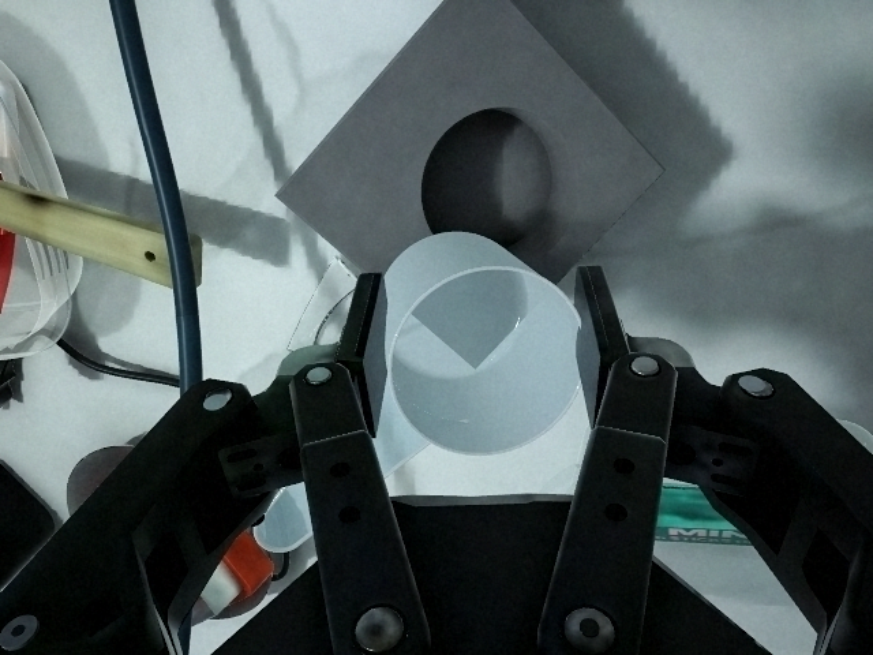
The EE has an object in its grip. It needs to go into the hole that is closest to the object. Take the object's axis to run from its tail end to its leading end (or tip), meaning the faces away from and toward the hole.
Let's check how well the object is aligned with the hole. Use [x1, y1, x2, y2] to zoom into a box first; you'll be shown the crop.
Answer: [130, 40, 670, 580]
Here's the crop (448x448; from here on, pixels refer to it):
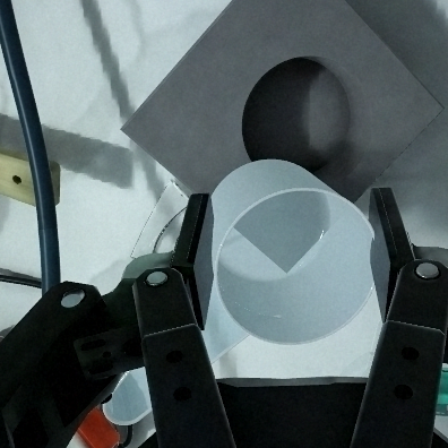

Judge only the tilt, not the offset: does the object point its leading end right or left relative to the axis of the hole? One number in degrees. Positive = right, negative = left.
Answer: -2

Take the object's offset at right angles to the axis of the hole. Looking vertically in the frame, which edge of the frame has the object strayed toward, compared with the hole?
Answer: The bottom edge

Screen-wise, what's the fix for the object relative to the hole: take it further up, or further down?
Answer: Take it further up on the screen.

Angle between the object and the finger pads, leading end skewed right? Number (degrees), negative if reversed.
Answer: -13

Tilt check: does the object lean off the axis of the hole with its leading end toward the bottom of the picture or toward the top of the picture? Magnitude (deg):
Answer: Up, 2 degrees

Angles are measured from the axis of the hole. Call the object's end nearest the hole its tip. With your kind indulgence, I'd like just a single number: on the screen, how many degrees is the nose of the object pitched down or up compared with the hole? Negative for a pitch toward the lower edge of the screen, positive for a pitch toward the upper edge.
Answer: +2°

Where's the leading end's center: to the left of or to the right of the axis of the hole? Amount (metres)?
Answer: Left, 0.0157 m

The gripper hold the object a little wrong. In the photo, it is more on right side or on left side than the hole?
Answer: Left side

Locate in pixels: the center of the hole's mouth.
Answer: (308, 126)

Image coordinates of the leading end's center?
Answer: (267, 220)

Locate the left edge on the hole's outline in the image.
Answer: (241, 126)

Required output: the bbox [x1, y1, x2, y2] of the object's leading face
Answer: [205, 159, 327, 277]

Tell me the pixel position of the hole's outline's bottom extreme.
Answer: (306, 191)

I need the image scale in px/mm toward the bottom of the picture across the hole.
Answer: 2.8

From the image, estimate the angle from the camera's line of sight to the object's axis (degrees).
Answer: 20 degrees

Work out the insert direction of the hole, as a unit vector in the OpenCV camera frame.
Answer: [-0.13, -0.29, 0.95]

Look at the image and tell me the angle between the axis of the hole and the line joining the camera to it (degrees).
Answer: 14 degrees

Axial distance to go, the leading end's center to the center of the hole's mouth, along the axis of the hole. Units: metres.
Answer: Unclear when looking along the axis: probably 0.0000 to 0.0140 m. A side view would help.

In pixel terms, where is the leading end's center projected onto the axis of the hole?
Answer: (313, 128)

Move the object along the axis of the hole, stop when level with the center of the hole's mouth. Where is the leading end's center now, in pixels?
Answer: (264, 215)
